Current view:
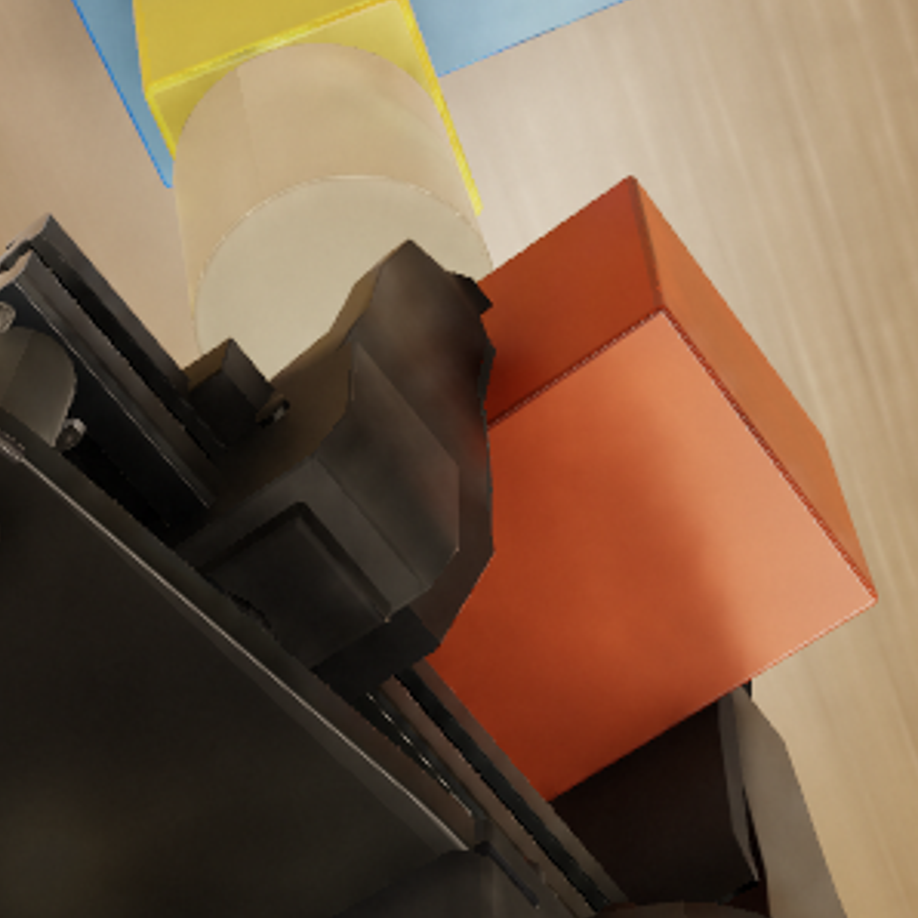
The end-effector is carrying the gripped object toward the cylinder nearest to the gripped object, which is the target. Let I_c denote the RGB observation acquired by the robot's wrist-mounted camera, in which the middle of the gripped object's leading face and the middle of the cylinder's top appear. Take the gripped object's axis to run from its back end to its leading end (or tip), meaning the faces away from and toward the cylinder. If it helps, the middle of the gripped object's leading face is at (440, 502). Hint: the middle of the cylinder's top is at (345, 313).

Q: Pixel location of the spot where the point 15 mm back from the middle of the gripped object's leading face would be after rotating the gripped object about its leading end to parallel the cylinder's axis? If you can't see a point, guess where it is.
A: (468, 607)

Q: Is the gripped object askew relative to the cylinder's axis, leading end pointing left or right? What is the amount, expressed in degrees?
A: 6° right

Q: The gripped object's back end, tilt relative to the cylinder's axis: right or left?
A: left

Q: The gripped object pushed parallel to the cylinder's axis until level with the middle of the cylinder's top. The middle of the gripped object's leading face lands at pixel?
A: (392, 326)

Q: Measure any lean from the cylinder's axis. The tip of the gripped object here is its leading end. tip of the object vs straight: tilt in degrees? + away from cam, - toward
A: +12°

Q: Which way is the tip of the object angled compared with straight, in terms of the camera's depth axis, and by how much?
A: Away from the camera, 12°

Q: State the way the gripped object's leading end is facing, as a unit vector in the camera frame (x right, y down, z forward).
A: [0.06, -0.42, 0.90]

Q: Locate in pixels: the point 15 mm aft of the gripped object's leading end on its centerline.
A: (441, 581)

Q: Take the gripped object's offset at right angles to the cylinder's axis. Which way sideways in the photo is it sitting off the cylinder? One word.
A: right

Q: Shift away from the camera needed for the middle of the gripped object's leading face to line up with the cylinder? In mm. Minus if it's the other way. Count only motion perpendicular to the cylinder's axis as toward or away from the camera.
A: -2.8

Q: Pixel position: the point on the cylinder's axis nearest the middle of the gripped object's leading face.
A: (388, 488)
